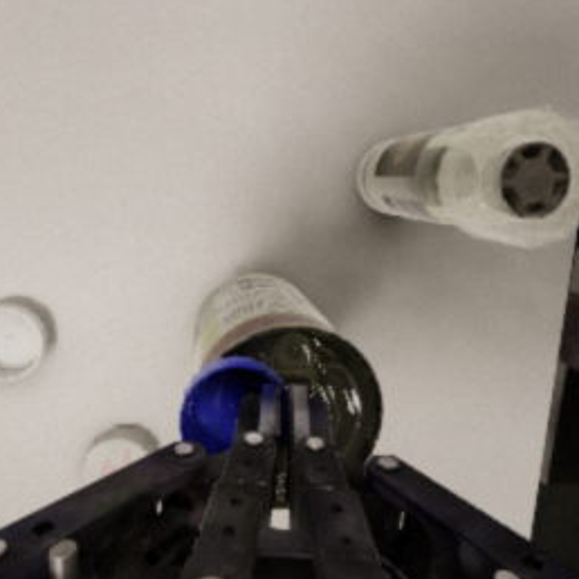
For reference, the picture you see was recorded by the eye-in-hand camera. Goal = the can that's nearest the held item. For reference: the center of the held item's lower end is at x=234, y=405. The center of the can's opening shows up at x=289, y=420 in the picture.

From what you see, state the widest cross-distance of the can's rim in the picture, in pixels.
193

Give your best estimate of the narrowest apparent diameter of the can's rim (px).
174

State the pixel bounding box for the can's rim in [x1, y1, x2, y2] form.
[192, 327, 380, 507]

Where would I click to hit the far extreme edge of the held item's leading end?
x=249, y=451

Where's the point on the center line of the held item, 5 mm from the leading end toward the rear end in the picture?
x=235, y=411

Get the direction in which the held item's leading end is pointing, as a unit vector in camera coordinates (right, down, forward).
[-0.16, -0.16, 0.97]

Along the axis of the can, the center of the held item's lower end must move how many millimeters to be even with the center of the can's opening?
1.6 mm

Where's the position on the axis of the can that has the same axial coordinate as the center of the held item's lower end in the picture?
x=290, y=422

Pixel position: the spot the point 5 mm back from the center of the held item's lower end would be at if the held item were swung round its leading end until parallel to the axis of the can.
x=235, y=411

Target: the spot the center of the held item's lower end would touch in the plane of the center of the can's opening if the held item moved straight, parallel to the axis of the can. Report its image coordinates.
x=234, y=403

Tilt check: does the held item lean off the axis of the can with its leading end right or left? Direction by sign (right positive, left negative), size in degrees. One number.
0

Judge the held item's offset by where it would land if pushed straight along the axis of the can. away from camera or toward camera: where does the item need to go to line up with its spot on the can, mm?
away from camera, 13.6 mm

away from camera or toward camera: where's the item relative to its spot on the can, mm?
toward camera, 13.6 mm
